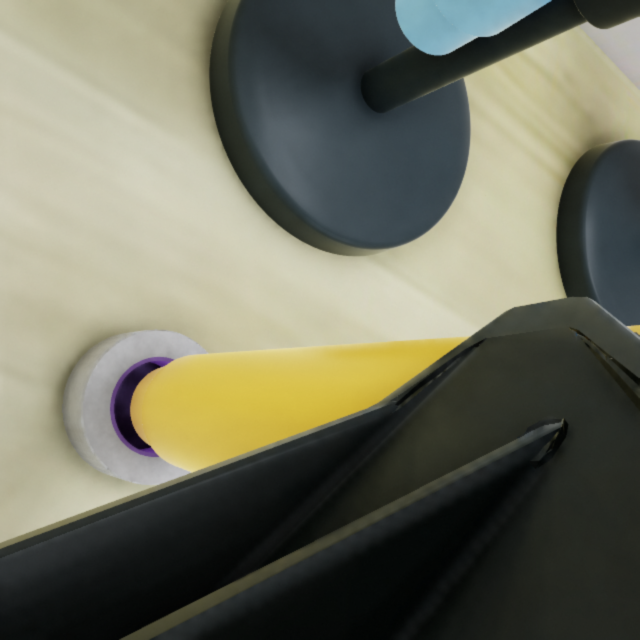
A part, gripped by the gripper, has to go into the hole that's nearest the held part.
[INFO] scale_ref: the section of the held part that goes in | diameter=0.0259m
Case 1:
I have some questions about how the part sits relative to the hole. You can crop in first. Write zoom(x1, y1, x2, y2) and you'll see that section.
zoom(40, 220, 380, 560)
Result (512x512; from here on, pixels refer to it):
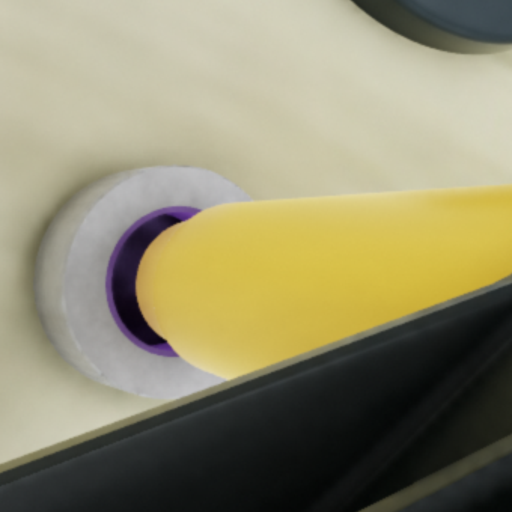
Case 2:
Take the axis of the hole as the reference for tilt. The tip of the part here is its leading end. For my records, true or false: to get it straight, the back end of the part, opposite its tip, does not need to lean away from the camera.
False
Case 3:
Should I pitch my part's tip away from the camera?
No.
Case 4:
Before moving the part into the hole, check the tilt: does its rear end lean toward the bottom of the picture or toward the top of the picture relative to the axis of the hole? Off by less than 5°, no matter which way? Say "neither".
neither
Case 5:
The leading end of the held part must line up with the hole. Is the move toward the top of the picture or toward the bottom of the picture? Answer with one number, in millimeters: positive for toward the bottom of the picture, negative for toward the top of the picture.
0.0
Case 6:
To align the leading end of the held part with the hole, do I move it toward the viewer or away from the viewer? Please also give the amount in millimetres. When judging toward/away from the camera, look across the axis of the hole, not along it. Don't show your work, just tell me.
Toward, 2.2 mm
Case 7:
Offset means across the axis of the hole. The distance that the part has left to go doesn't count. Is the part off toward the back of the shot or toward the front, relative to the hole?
Toward the back
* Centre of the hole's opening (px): (179, 281)
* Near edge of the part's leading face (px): (134, 277)
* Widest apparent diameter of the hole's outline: 140 px
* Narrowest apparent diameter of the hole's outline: 128 px
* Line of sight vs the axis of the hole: 23°
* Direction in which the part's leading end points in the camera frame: [-0.54, 0.05, 0.84]
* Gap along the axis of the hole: 3.5 mm
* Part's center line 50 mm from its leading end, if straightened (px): (330, 294)
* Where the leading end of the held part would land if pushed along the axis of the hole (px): (189, 282)
